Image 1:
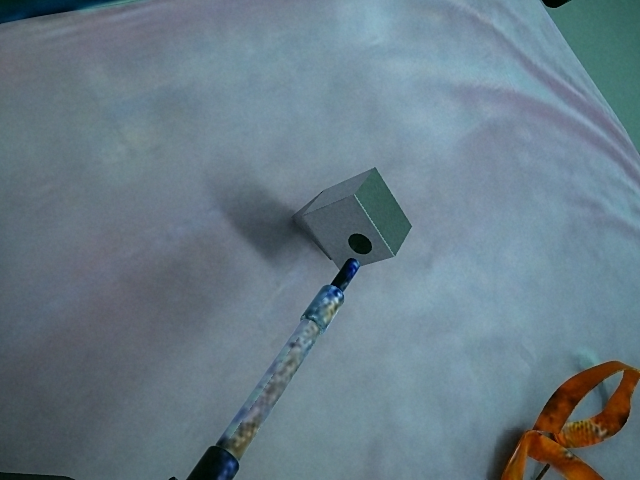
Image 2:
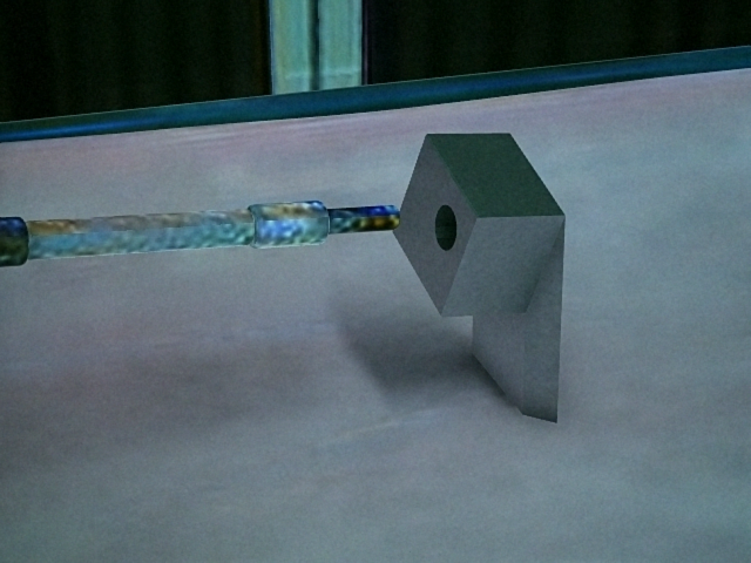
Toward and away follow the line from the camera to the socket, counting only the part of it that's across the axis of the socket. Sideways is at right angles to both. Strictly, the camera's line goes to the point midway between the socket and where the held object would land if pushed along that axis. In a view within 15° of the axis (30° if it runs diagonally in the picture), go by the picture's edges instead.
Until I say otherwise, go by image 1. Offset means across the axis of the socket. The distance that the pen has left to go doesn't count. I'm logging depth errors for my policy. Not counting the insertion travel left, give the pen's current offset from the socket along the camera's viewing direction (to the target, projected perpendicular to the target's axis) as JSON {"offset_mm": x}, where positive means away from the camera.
{"offset_mm": -3.2}

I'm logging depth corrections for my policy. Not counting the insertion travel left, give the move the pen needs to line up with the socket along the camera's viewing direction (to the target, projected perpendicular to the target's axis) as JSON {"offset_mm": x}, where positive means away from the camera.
{"offset_mm": 3.2}

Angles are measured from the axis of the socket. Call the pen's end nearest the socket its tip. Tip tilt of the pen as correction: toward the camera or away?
As correction, the tip should be tilted 2° away from the camera.

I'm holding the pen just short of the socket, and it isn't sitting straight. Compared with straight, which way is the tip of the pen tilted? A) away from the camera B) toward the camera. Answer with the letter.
B

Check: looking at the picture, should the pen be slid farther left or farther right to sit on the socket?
Farther left

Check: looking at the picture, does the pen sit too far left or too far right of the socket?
Too far right
